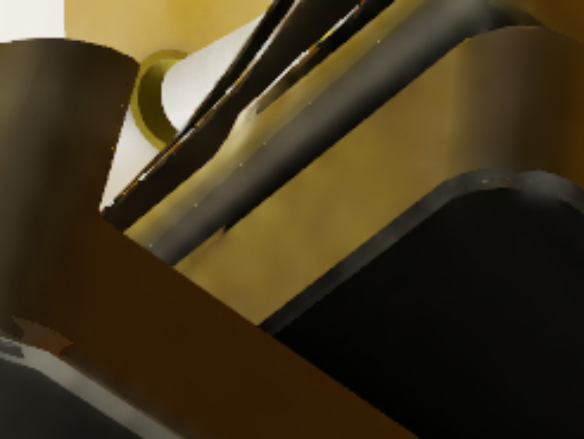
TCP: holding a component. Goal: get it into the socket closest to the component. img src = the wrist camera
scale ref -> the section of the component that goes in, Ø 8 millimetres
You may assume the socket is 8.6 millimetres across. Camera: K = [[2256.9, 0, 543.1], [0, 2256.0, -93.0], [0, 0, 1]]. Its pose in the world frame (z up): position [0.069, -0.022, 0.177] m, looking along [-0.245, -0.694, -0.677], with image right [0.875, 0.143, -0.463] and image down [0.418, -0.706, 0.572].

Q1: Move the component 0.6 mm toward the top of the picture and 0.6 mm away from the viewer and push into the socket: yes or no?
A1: No. Tilt the component's back end 4° toward the bottom of the picture, pivoting on its leading end. Then make that move, and push it straight in.
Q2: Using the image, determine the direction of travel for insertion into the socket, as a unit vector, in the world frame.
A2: [-0.64, -0.77, 0.00]
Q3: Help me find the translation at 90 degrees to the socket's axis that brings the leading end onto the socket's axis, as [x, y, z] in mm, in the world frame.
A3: [-0.2, 0.2, -0.8]
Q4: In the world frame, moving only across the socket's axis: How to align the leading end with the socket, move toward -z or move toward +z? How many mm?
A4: 0.8 mm -z
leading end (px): (190, 103)
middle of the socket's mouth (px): (176, 102)
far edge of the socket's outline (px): (210, 89)
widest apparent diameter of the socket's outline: 90 px
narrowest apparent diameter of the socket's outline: 74 px
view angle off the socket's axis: 36°
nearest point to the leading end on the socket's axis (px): (192, 96)
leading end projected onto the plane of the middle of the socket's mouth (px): (173, 110)
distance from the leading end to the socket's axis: 0.8 mm
